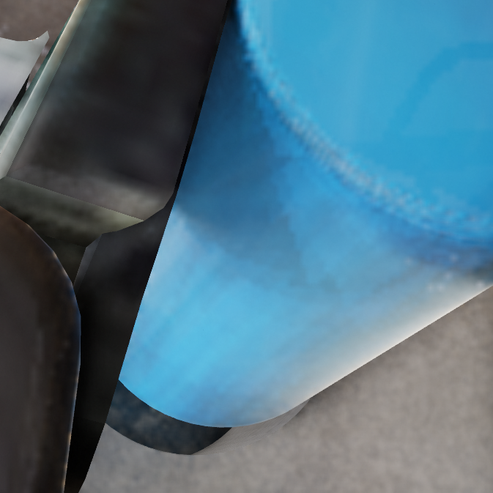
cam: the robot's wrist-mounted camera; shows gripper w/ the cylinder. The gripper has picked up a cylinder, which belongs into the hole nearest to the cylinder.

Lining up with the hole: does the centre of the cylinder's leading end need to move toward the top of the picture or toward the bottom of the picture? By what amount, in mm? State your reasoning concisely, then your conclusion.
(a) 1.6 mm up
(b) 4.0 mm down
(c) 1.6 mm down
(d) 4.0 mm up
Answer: Leading end at (223, 291), hole at (205, 307)
Gap along the axis ≈ 2.4 mm
Pushed straight in, it lands at (219, 294)
Its miss has a component of 13.9 px toward the top of the picture
Scale that way ≈ 8.72 px/mm
Offset = 13.9 / 8.72 = 1.6 mm
Final answer: c

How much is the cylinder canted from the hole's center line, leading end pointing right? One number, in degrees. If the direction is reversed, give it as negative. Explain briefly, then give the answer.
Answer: Leading end at (223, 291)
50 mm back along its center line: (411, 80)
If it were straight, that would be at (382, 155)
The difference has a component of 31.1 px right
At about 13.63 px/mm, that's 31.1 / 13.63 = 2.3 mm
Its rear end leans asin(2.3 / 50) = 3° that way, so its leading end points left
Final answer: -3

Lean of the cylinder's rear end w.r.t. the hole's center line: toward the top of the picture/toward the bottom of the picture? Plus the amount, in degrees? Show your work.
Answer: Leading end at (223, 291)
50 mm back along its center line: (411, 80)
If it were straight, that would be at (382, 155)
The difference has a component of 81.6 px toward the top of the picture
At about 13.51 px/mm, that's 81.6 / 13.51 = 6.0 mm
Its rear end leans asin(6.0 / 50) = 7° that way, so its leading end points toward the bottom of the picture
Final answer: 7° up

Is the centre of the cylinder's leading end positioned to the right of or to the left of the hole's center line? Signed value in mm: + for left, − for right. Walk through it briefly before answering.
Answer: Leading end at (223, 291), hole at (205, 307)
Gap along the axis ≈ 2.4 mm
Pushed straight in, it lands at (219, 294)
Its miss has a component of 12.7 px right
Scale that way ≈ 8.72 px/mm
Offset = 12.7 / 8.72 = 1.5 mm
Final answer: -1.5
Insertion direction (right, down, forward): [-0.38, 0.32, 0.87]
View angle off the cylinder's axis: 23°
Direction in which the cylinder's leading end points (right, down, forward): [-0.42, 0.42, 0.80]
